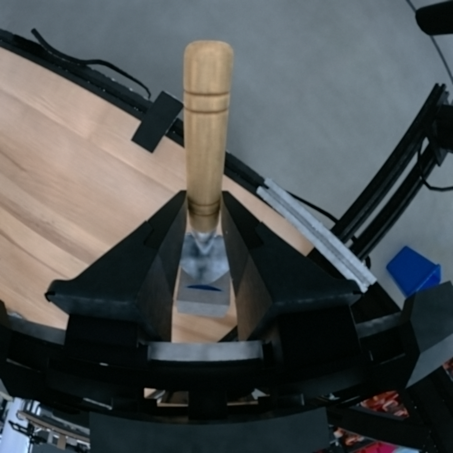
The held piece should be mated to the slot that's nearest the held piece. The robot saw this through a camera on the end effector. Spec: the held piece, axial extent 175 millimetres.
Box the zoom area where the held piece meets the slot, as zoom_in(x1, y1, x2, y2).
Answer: zoom_in(130, 210, 260, 340)
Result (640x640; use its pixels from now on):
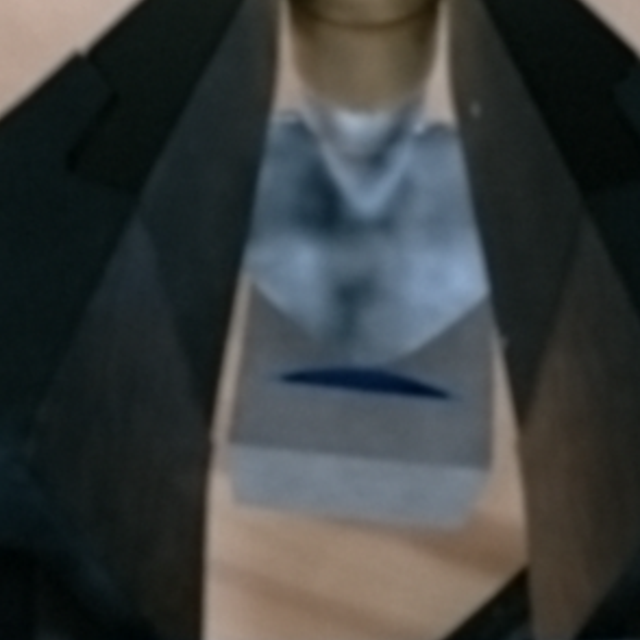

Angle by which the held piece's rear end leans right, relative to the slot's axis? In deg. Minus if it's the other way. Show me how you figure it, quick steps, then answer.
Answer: Leading end at [368, 363]
50 mm back along its center line: [366, 210]
If it were straight, that would be at [399, 213]
The difference has a component of 32.2 px left
At about 7.16 px/mm, that's 32.2 / 7.16 = 4.5 mm
Its rear end leans asin(4.5 / 50) = 5° that way, so its leading end points right
Final answer: -5

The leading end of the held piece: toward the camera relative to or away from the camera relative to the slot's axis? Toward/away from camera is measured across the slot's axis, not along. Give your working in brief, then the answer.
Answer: Leading end at [368, 363], slot at [365, 380]
Gap along the axis ≈ 14.3 mm
Pushed straight in, it lands at [362, 395]
Its miss has a component of 14.8 px toward the camera
Scale that way ≈ 4.75 px/mm
Offset = 14.8 / 4.75 = 3.1 mm
Final answer: toward

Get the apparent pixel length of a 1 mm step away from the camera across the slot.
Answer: 4.7

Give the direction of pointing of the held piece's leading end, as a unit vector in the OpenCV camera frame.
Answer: [-0.08, 0.64, 0.76]

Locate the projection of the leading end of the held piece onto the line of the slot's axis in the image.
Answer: [372, 348]
